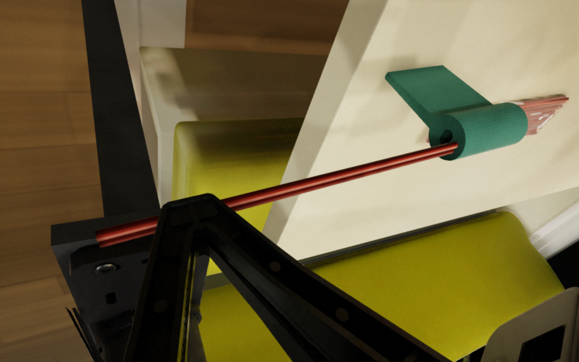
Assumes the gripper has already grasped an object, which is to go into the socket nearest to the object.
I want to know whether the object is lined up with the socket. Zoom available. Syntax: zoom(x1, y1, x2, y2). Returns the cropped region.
zoom(380, 90, 480, 190)
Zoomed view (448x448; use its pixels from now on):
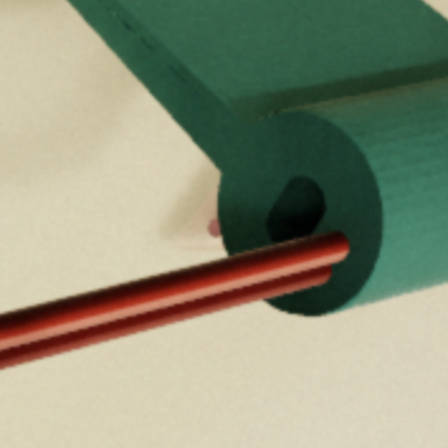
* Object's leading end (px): [326, 257]
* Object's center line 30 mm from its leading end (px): [81, 320]
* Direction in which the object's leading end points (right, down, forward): [0.88, -0.22, 0.42]
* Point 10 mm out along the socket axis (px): [213, 233]
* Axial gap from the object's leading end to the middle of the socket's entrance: 1.8 mm
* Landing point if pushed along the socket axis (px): [340, 254]

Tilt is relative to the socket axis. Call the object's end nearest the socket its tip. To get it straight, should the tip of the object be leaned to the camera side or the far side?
Lean it 4° to the camera side.

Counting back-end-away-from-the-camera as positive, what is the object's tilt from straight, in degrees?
-4 degrees

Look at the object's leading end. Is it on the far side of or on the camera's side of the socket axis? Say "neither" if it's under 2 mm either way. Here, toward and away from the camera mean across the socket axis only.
Camera's side
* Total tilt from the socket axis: 4°
